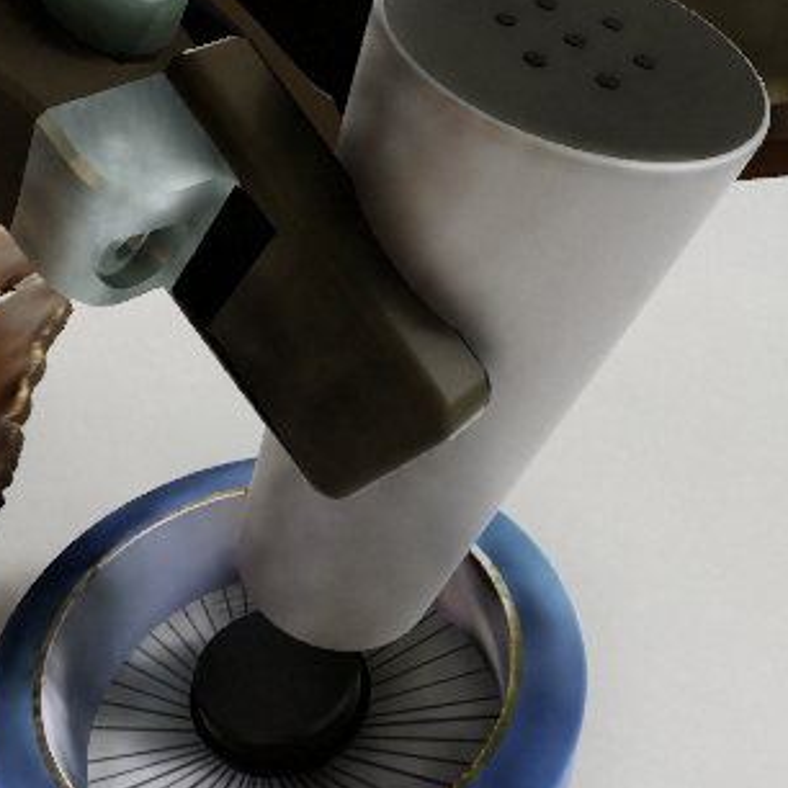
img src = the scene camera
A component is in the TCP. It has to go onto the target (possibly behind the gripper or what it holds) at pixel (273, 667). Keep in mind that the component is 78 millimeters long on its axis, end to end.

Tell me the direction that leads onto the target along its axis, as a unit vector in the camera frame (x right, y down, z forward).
[0.17, 0.72, 0.67]

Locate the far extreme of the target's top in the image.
(264, 604)

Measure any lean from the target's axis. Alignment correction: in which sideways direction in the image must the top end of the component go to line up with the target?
Left

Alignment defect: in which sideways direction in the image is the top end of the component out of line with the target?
Right

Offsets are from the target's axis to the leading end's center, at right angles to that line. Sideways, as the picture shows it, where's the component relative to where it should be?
Too far right

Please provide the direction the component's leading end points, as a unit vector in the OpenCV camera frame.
[-0.15, 0.54, 0.83]

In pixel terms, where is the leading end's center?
(336, 557)

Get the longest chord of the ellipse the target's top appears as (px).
167

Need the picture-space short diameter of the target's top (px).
134

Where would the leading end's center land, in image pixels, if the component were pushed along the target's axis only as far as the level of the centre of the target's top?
(350, 656)

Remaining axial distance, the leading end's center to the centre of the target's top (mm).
25 mm

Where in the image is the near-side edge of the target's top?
(284, 740)

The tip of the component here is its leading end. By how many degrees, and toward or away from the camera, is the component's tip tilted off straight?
16 degrees, away from the camera.

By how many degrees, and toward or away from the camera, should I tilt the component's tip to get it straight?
16 degrees, toward the camera.

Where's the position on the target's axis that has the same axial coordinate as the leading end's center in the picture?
(249, 570)

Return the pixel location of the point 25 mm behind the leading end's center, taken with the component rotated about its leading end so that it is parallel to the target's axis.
(318, 429)

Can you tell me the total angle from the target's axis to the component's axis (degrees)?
23
